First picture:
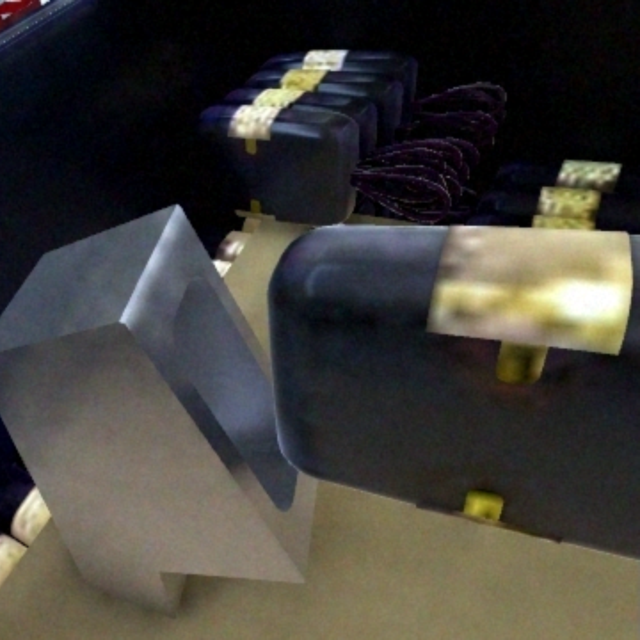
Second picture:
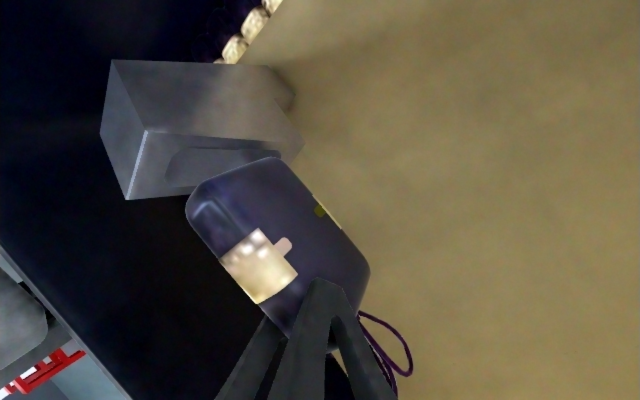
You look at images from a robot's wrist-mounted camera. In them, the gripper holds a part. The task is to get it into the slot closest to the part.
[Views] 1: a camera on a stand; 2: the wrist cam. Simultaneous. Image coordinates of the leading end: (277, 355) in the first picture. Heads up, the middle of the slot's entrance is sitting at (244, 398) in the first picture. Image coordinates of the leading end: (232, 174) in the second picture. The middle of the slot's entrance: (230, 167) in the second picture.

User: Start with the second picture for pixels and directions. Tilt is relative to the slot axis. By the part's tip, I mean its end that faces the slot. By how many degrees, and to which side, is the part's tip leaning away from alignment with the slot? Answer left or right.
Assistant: 9.6 degrees, left
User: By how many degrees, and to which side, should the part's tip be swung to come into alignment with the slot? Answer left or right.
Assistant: 9.6 degrees, right
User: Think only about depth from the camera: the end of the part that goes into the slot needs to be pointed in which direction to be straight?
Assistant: Away from the camera
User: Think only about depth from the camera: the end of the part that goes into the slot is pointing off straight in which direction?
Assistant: Toward the camera
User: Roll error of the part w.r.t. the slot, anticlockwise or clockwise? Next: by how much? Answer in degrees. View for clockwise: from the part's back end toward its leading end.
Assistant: Clockwise, 3.1°
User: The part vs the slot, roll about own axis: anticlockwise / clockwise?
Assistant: Clockwise
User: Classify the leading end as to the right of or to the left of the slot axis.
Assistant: Left
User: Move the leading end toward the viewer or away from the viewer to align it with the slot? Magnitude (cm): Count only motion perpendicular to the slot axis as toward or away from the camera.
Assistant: Away, 0.83 cm
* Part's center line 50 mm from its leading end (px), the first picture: (566, 399)
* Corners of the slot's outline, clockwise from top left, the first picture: (197, 261), (303, 438), (289, 526), (164, 342)
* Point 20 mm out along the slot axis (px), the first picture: (334, 386)
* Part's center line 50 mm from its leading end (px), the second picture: (299, 254)
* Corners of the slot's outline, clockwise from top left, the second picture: (175, 145), (286, 150), (265, 181), (159, 188)
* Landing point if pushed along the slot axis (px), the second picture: (223, 159)
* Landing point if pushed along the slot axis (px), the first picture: (237, 362)
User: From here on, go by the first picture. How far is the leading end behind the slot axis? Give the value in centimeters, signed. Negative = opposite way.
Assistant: -0.03
